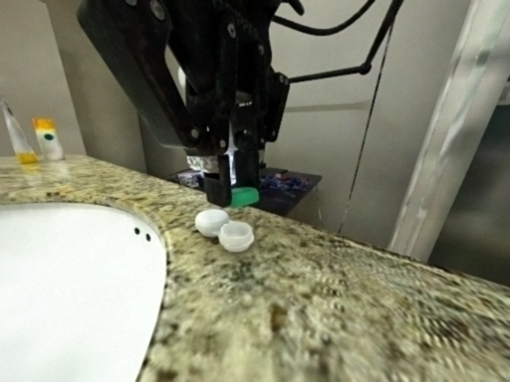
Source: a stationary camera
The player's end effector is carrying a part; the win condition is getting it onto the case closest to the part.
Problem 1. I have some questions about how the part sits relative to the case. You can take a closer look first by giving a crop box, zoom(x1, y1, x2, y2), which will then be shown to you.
zoom(180, 160, 280, 260)
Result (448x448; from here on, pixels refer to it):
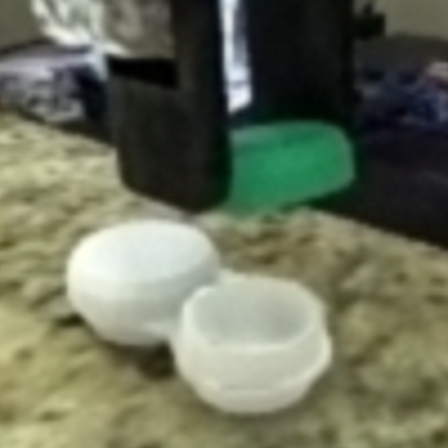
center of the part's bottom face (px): (268, 188)
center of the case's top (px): (253, 309)
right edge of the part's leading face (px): (354, 174)
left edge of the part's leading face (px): (180, 202)
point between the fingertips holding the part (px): (247, 171)
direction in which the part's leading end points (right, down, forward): [0.14, 0.98, 0.15]
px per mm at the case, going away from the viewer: 2.8
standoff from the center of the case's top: 24.0 mm
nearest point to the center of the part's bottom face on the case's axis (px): (254, 192)
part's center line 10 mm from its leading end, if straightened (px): (269, 136)
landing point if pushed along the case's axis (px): (267, 304)
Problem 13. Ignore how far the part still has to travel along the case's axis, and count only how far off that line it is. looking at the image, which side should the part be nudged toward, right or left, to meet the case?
left
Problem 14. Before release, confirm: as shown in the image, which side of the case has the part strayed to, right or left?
Right
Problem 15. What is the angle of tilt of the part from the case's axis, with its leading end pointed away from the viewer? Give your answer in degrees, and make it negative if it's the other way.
-10
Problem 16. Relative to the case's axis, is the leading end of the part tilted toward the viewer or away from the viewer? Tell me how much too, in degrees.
toward, 10°
